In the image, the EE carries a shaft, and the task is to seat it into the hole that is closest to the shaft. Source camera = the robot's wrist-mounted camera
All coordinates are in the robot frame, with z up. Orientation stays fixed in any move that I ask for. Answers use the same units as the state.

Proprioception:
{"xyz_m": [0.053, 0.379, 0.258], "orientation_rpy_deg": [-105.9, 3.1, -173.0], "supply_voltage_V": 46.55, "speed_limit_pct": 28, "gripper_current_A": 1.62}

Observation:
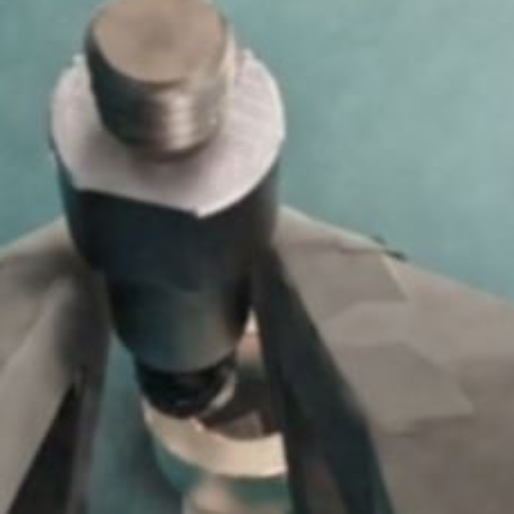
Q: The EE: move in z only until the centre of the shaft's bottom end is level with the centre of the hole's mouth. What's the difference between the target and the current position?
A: [0.000, 0.000, -0.003]
